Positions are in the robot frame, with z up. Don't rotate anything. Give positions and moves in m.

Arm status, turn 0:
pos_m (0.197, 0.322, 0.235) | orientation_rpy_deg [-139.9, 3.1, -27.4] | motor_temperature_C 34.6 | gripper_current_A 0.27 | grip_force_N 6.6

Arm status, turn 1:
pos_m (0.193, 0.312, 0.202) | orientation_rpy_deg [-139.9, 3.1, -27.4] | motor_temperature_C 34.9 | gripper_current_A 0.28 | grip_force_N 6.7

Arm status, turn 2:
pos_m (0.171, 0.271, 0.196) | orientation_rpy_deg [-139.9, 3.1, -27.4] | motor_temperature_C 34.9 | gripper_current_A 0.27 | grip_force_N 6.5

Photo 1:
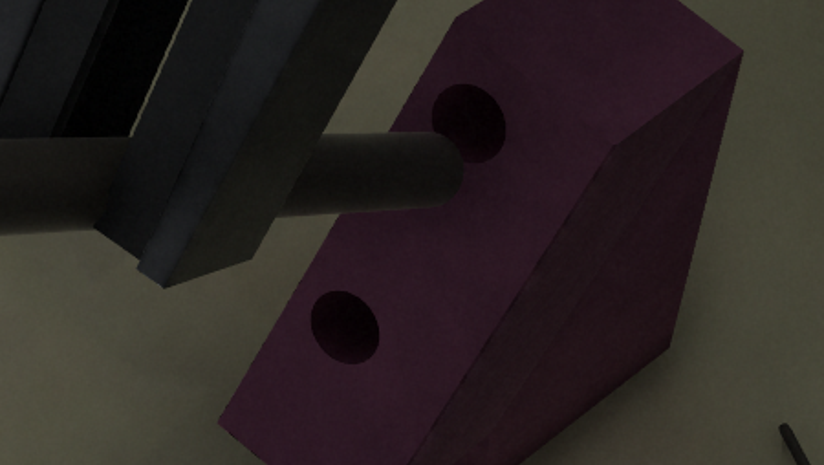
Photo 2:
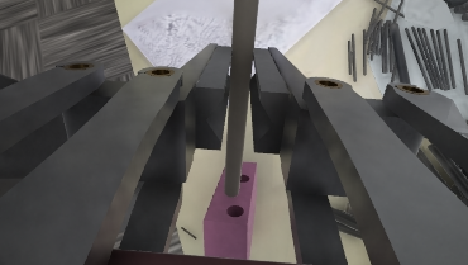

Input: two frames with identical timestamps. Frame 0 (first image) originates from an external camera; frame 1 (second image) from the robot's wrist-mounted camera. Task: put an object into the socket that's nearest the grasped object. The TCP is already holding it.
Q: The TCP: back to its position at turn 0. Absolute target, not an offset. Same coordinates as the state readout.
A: (0.197, 0.322, 0.235)
